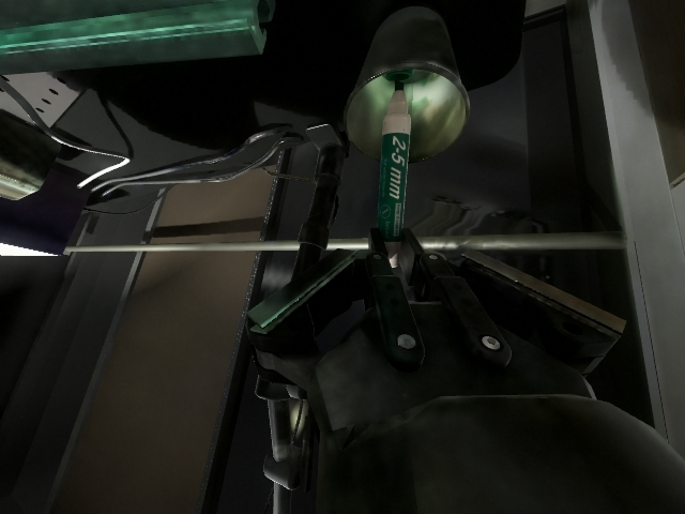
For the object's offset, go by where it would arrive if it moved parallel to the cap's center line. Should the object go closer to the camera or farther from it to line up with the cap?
Farther

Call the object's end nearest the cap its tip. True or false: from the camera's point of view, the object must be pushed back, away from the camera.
True

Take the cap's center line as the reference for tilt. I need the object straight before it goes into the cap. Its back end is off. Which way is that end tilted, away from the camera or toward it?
Toward the camera.
